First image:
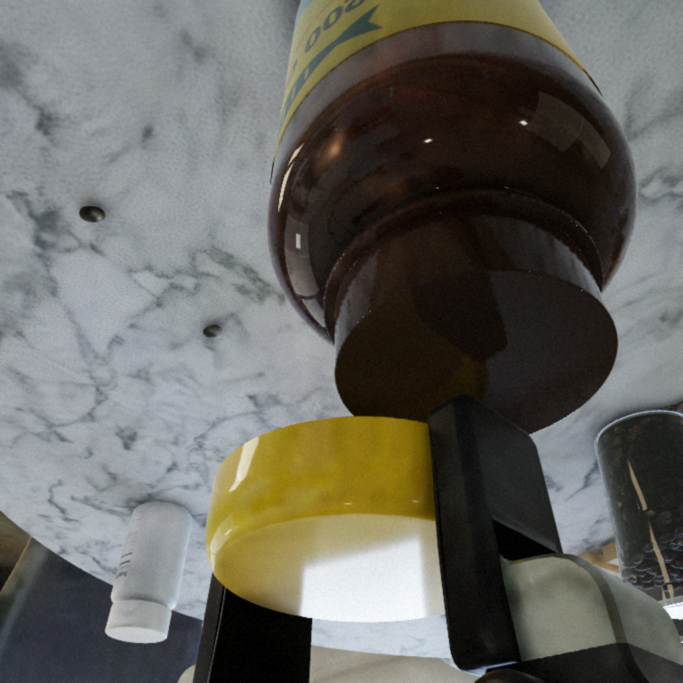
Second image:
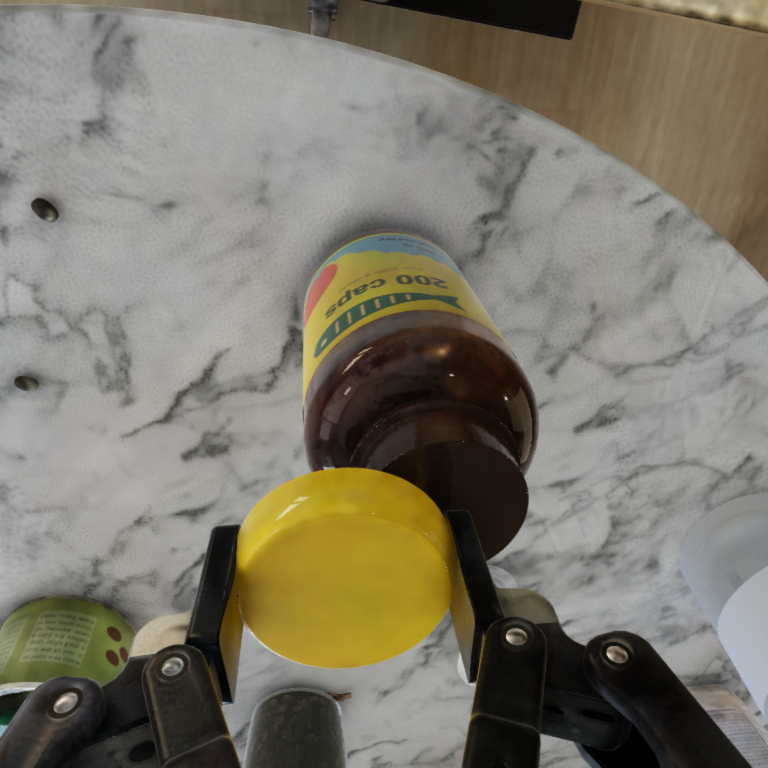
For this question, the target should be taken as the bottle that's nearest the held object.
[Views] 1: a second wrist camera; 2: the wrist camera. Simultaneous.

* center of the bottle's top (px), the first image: [472, 375]
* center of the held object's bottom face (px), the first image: [361, 498]
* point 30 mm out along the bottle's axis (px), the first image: [504, 540]
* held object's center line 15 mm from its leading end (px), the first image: [362, 578]
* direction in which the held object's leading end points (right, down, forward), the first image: [0.02, -0.74, 0.67]
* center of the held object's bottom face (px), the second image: [344, 554]
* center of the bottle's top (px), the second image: [445, 512]
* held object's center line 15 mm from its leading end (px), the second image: [346, 598]
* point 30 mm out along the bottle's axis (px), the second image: [468, 593]
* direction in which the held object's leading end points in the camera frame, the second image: [-0.10, -0.47, 0.88]
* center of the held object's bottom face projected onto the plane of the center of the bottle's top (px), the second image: [341, 522]
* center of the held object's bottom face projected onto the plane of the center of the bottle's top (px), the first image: [360, 442]

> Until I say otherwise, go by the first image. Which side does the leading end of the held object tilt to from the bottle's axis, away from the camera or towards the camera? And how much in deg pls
0°

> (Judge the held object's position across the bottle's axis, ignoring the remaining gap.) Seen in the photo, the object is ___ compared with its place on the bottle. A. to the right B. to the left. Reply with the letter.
B

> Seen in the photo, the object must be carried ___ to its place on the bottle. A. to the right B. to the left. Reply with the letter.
A

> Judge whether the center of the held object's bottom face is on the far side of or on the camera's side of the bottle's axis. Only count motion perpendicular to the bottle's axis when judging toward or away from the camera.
far side

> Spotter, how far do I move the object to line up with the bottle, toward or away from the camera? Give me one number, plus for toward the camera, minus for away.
+19 mm

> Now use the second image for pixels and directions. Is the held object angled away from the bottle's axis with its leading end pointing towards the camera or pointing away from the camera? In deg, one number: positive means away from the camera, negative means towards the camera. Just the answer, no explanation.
1
